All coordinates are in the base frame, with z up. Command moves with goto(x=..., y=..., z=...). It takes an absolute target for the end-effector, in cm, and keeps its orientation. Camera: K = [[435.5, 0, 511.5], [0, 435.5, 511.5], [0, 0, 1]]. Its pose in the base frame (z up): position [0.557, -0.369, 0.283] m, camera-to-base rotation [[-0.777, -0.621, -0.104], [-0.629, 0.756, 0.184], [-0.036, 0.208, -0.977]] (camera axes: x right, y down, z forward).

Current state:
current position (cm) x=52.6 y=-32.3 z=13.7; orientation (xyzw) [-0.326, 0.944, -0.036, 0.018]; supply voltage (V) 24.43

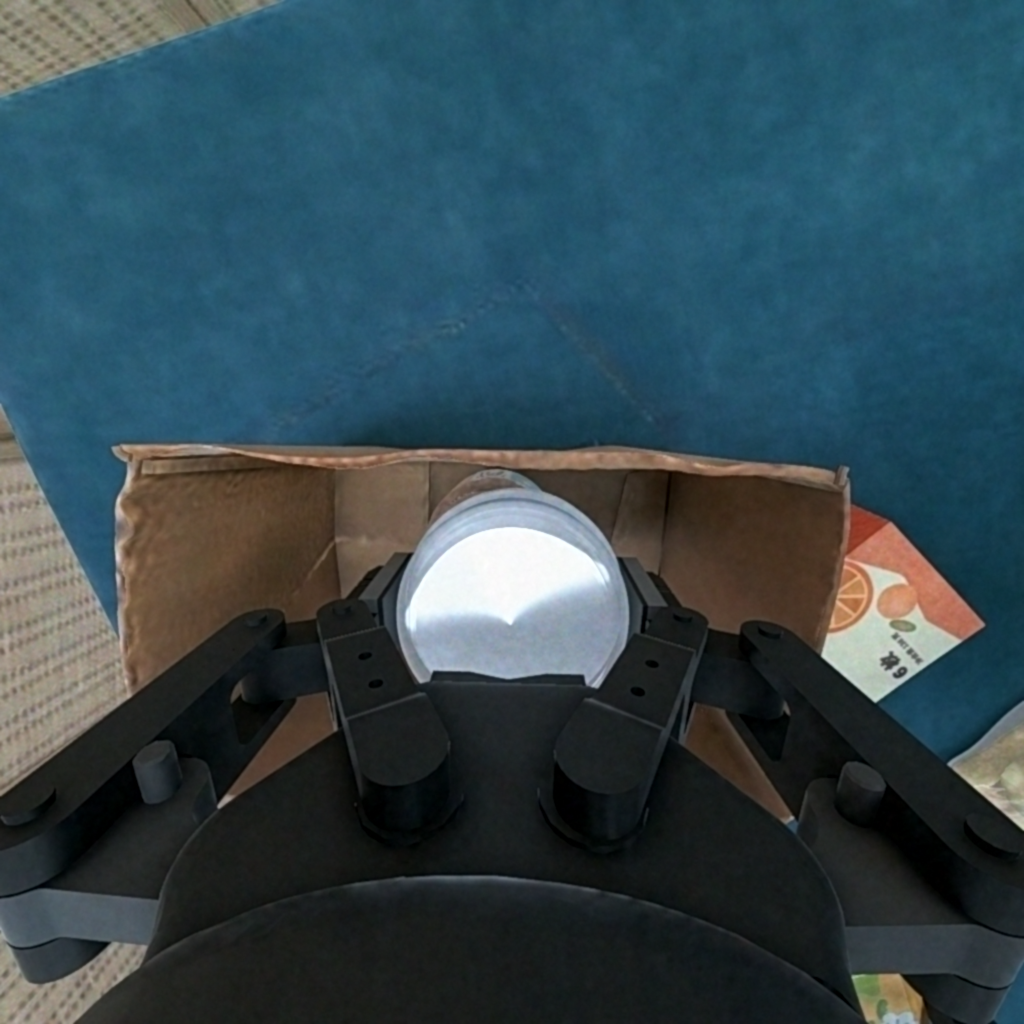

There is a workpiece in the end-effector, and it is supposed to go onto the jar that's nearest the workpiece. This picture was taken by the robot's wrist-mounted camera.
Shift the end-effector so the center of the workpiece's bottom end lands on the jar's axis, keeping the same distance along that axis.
goto(x=53.4, y=-31.0, z=13.7)

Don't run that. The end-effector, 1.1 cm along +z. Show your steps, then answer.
Now at x=52.6 y=-32.3 z=13.7
Move by x=0.0 y=0.0 z=1.1
x: 52.6 + 0.0 = 52.6
y: -32.3 + 0.0 = -32.3
z: 13.7 + 1.1 = 14.8
So: goto(x=52.6, y=-32.3, z=14.8)

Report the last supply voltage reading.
24.43 V
